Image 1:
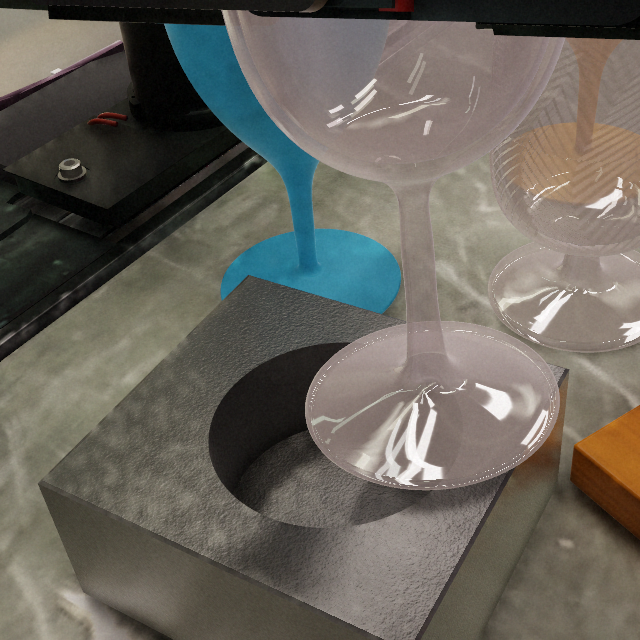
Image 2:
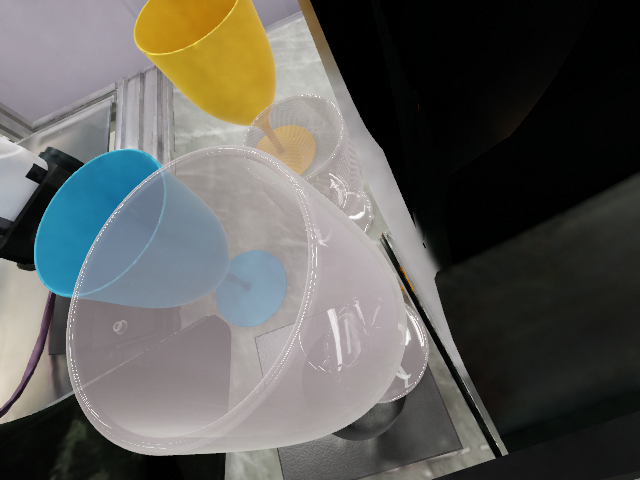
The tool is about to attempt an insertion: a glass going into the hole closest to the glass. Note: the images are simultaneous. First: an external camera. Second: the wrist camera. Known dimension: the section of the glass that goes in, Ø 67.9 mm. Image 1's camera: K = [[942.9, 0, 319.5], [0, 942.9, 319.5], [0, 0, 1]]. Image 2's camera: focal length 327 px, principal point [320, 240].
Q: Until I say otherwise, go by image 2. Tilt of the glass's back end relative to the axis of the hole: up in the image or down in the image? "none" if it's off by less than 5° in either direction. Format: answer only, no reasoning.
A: none

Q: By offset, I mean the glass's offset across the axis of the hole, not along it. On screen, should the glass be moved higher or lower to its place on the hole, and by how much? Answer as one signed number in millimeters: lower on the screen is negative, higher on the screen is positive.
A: -21.0 mm

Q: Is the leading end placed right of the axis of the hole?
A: Yes

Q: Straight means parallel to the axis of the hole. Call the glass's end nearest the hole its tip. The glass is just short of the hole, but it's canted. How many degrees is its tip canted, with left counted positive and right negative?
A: -4.9°

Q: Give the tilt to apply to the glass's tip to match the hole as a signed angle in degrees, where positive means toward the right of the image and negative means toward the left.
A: -4.9°
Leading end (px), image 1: [430, 401]
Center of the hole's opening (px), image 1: [334, 425]
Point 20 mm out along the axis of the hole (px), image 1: [328, 371]
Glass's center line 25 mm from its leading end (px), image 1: [424, 326]
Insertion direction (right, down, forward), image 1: [0.09, 0.77, 0.63]
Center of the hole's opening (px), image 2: [352, 379]
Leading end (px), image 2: [374, 344]
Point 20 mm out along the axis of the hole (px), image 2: [345, 380]
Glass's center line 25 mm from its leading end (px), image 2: [364, 341]
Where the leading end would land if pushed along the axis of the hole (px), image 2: [375, 345]
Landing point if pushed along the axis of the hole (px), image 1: [430, 414]

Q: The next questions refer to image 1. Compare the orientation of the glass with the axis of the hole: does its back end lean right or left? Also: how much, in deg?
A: 2.4° left

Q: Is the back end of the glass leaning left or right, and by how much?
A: Left, 2.4°
